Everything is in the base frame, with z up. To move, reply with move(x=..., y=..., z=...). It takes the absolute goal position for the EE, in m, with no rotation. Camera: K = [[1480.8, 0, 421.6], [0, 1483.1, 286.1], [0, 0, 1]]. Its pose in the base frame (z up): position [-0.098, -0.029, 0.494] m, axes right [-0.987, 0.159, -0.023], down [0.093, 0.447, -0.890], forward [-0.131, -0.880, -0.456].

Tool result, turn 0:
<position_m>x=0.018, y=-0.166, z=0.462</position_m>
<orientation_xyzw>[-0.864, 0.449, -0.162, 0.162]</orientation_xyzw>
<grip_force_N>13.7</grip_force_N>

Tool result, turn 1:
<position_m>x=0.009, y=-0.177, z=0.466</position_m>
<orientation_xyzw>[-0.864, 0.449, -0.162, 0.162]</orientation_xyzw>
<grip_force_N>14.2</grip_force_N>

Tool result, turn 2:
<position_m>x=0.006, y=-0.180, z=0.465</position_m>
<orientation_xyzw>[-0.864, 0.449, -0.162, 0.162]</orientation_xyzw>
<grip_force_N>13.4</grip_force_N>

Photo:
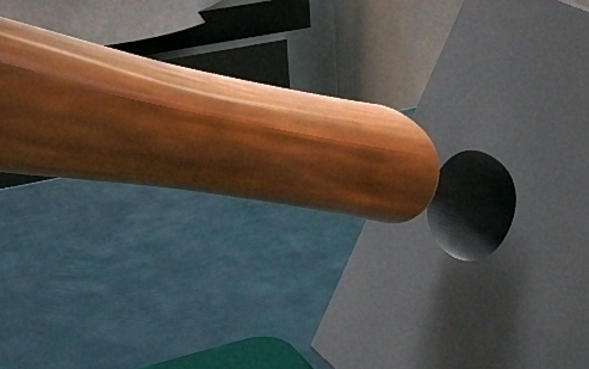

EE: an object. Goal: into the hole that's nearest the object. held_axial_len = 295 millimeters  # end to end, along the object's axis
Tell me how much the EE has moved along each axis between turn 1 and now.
x=-0.003, y=-0.003, z=-0.001
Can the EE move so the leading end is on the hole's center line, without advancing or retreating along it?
move(x=0.009, y=-0.186, z=0.463)
